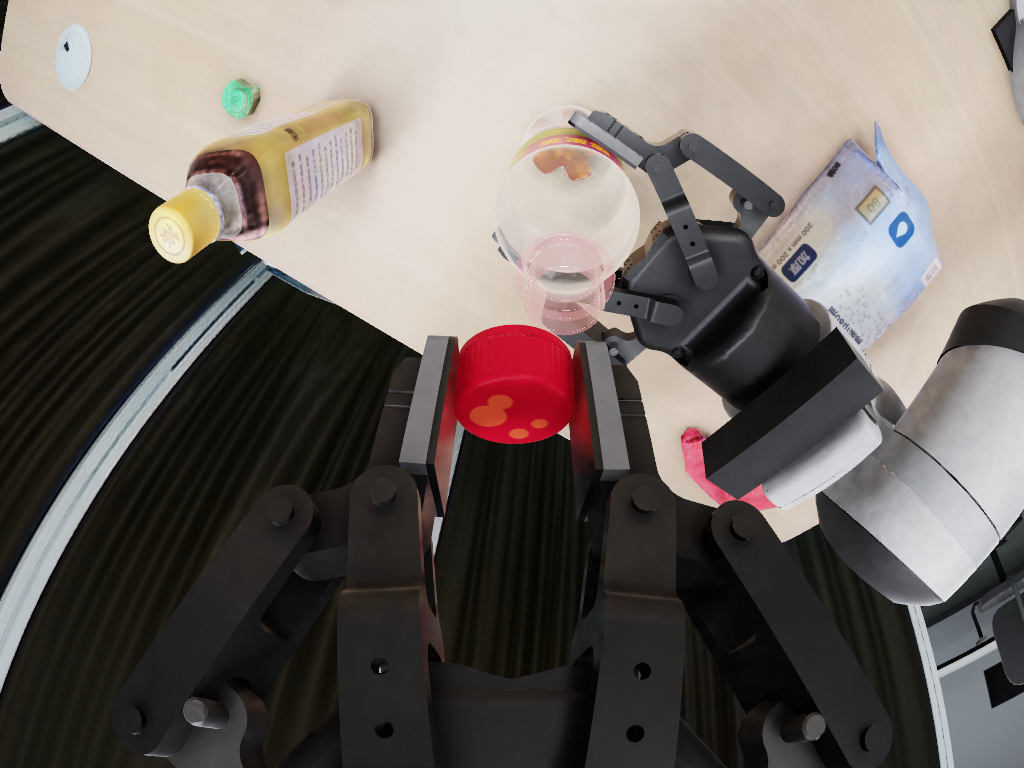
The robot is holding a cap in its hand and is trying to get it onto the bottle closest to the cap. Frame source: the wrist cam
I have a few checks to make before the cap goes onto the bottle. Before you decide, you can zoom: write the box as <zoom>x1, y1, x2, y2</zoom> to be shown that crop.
<zoom>430, 260, 690, 520</zoom>
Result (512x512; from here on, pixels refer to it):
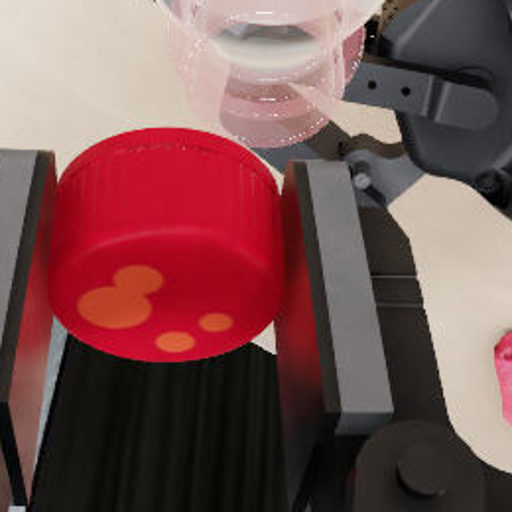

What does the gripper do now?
Tilt the cap's tail end 5.1° to the left and 10.4° nearer to the camera, pivoting on its leading end. Move the cap 12.2 mm to the right and 2.9 mm nearer to the camera. Then guide it straight on.
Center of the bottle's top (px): x=263, y=83
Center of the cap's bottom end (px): x=167, y=206
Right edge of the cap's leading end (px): x=279, y=207
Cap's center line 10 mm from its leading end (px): x=166, y=267
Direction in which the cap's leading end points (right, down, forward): [0.01, -0.79, 0.62]
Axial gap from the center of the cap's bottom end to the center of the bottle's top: 27.6 mm
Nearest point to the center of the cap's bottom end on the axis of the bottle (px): x=263, y=195
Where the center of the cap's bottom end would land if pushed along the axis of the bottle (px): x=183, y=93
